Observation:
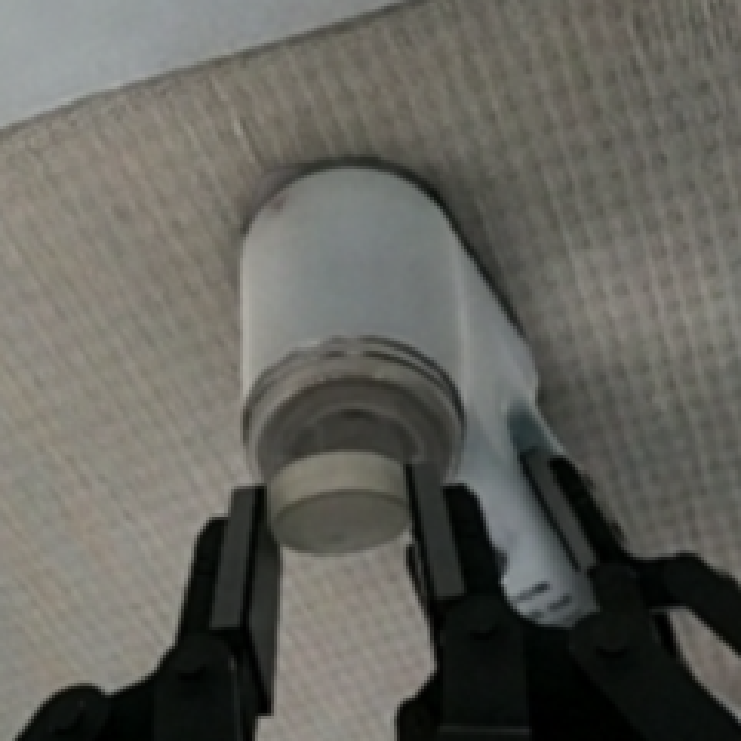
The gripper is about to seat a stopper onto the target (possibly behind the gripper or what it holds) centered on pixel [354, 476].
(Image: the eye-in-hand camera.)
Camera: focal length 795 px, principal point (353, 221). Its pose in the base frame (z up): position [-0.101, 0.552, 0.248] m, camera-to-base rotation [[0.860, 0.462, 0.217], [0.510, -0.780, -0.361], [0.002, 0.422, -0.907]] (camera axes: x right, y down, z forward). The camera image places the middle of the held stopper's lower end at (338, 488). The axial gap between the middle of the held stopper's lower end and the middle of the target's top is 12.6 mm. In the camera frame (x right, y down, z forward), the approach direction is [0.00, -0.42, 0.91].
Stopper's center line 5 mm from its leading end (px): (340, 510)
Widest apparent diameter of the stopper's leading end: 141 px
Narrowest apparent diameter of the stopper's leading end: 68 px
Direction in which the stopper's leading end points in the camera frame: [-0.10, -0.69, 0.72]
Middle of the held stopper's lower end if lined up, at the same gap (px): (354, 517)
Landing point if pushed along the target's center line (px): (339, 448)
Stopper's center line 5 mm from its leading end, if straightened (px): (337, 505)
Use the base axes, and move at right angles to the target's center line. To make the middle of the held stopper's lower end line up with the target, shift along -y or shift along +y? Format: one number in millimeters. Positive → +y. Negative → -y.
-5
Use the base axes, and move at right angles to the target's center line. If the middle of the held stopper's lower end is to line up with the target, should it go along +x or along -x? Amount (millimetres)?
+x, 7 mm
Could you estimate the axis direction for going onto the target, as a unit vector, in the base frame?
[0.00, 0.00, -1.00]
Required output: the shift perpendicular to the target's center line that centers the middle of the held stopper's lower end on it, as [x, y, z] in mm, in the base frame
[7.2, -5.4, 0.0]
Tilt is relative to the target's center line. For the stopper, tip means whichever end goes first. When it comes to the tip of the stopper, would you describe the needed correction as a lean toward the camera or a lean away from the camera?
Away
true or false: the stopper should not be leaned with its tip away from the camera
false
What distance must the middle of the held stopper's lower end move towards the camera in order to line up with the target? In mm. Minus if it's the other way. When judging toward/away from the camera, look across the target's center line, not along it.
-8
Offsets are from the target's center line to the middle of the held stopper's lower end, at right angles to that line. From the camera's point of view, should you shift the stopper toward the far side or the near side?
The far side
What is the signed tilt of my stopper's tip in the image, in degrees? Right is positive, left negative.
-5.7°
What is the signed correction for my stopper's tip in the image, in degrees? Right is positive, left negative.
5.7°
